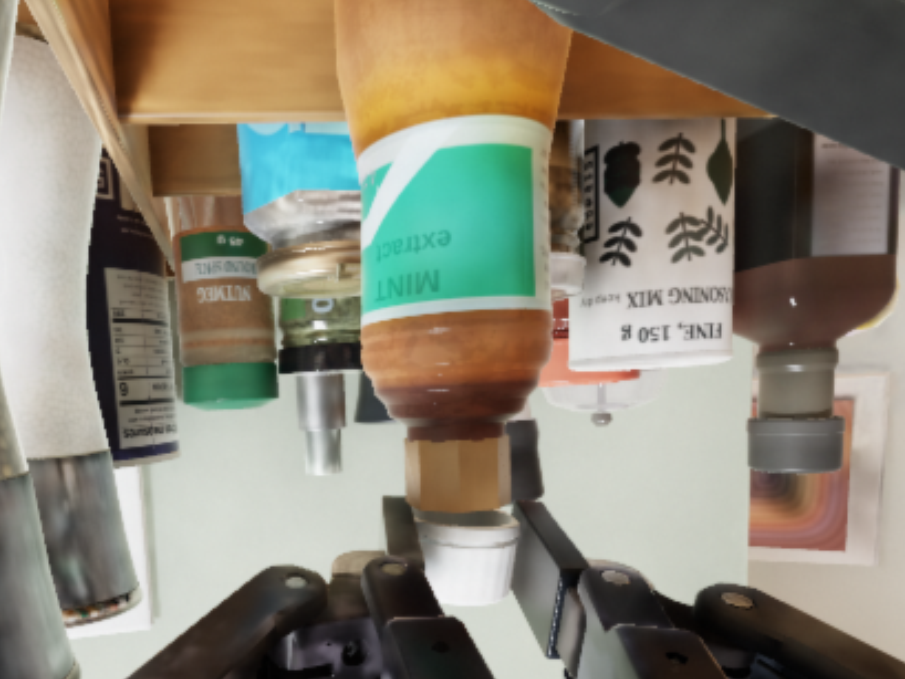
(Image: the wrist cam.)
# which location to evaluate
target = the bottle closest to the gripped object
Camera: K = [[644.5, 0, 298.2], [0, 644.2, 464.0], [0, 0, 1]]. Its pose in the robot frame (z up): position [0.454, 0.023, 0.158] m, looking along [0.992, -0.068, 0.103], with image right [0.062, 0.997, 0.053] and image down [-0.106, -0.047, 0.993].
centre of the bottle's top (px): [457, 503]
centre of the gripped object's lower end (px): [458, 514]
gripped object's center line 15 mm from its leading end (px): [454, 571]
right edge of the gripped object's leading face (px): [521, 519]
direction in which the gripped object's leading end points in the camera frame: [0.04, -0.99, -0.15]
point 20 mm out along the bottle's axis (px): [459, 582]
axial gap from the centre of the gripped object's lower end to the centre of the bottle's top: 3.8 mm
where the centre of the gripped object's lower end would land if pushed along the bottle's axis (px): [458, 499]
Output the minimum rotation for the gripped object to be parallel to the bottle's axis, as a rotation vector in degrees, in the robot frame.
[-5, -2, 0]
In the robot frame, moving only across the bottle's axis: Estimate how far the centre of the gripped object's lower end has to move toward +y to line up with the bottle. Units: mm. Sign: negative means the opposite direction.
-1.1
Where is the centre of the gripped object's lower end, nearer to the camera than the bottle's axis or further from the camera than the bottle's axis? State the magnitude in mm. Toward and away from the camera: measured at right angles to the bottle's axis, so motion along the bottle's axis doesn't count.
Can't tell exactly from this view: probably between 2.0 mm further and 15.0 mm further. I'd look again from closer, or from another side.
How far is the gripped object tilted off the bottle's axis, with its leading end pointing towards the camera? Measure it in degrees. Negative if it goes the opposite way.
1
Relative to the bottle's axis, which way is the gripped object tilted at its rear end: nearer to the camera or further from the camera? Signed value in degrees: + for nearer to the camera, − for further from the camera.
-1
